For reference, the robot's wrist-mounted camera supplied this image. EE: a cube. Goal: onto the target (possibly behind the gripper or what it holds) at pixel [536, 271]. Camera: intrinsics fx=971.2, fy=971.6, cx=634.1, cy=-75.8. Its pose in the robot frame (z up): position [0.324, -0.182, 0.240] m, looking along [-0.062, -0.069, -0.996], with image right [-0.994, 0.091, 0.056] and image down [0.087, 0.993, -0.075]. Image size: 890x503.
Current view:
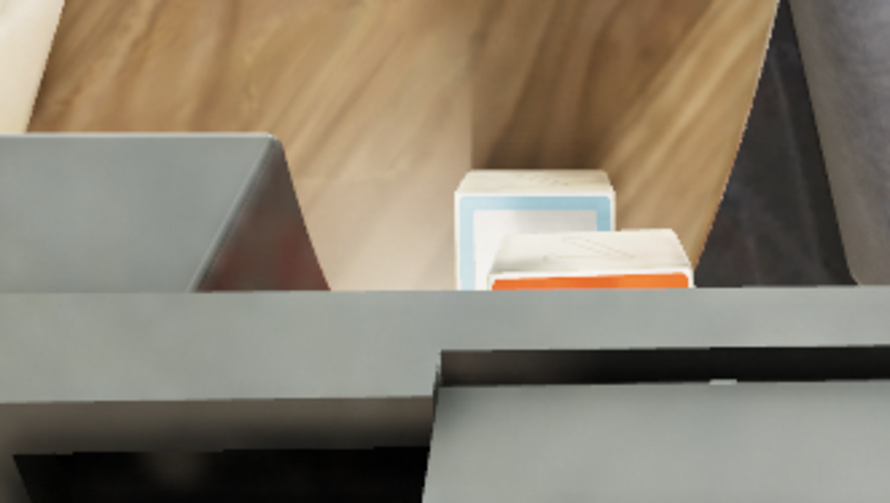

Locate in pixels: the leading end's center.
(590, 320)

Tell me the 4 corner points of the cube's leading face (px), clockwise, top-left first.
(501, 233), (674, 226), (679, 408), (504, 417)

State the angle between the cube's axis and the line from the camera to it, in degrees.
17.4°

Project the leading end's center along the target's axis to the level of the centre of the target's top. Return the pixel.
(589, 295)

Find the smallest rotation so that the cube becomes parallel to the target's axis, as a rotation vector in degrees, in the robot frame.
[0, 0, 0]

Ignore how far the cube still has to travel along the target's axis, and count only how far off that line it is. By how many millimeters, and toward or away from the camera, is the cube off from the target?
3.9 mm away from the camera.

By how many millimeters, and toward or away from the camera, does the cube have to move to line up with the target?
3.9 mm toward the camera.

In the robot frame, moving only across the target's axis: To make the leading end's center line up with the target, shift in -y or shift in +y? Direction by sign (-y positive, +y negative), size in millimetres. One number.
5.3

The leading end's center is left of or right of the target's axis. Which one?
right

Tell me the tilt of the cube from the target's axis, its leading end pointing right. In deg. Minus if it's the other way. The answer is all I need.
0.3

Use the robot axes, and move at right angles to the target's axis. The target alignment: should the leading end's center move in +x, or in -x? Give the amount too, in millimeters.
+x, 9.4 mm

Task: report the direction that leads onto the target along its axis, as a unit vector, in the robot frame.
[0.00, 0.00, -1.00]

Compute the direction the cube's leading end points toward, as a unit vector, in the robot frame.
[0.00, 0.01, -1.00]

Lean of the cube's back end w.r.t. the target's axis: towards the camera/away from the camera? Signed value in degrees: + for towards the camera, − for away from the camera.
0.4
